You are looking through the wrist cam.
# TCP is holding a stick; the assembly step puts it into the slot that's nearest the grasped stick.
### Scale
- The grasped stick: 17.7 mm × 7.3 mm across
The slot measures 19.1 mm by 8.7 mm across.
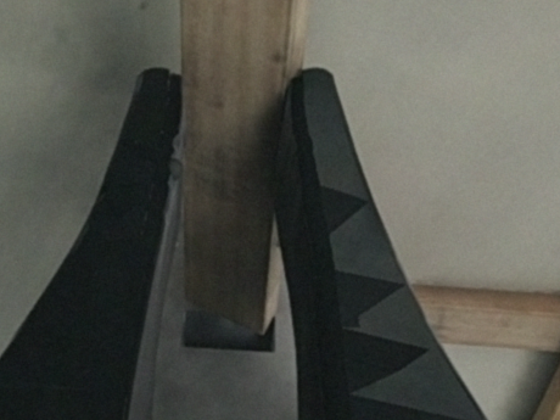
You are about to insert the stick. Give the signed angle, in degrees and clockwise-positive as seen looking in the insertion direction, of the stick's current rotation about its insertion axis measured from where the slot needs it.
+23°
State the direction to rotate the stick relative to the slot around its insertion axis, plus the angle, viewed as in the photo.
counterclockwise, 23°
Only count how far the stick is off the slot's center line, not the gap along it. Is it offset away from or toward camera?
Away
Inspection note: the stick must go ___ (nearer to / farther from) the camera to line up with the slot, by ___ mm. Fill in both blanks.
Nearer to, 1.6 mm
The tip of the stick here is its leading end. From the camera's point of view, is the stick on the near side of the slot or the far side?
The far side.
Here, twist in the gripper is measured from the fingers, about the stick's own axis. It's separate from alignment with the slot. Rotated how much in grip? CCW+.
-25°
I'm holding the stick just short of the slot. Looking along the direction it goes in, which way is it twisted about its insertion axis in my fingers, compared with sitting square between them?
Clockwise
